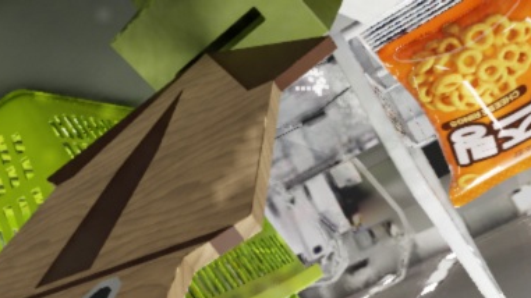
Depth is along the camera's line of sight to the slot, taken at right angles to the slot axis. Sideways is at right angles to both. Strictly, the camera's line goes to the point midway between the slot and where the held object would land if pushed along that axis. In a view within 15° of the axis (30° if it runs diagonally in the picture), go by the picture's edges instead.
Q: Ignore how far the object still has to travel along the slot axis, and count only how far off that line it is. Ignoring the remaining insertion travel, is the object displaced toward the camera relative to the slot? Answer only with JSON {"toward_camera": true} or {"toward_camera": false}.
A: {"toward_camera": false}

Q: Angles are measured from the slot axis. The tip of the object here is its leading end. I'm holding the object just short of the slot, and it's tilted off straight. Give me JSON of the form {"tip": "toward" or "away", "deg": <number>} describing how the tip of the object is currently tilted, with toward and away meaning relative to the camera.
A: {"tip": "toward", "deg": 2}

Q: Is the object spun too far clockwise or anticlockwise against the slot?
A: clockwise

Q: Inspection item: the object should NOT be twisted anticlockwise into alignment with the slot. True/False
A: False

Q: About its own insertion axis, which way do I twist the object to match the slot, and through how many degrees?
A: Counterclockwise, through 10 degrees.
